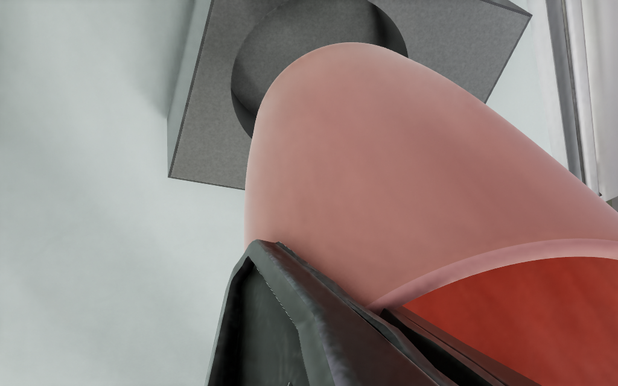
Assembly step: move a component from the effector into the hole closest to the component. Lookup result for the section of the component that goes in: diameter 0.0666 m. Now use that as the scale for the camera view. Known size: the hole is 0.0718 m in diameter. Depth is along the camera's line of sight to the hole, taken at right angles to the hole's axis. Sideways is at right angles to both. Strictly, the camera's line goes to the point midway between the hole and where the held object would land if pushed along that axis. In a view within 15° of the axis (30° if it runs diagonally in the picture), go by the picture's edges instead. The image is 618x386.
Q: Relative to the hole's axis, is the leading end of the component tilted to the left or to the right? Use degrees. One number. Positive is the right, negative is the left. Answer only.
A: 1

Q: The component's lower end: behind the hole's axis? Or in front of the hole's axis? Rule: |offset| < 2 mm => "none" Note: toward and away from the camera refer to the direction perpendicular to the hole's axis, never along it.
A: In front

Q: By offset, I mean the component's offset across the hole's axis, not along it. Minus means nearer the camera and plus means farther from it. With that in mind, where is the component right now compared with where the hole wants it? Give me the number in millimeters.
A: -11.0 mm
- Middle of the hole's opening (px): [321, 84]
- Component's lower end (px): [341, 122]
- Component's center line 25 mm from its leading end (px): [361, 165]
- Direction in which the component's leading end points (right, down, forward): [-0.19, -0.57, 0.80]
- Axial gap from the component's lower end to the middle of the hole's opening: 49.6 mm
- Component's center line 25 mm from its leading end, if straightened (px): [363, 164]
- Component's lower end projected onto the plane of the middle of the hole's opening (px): [308, 62]
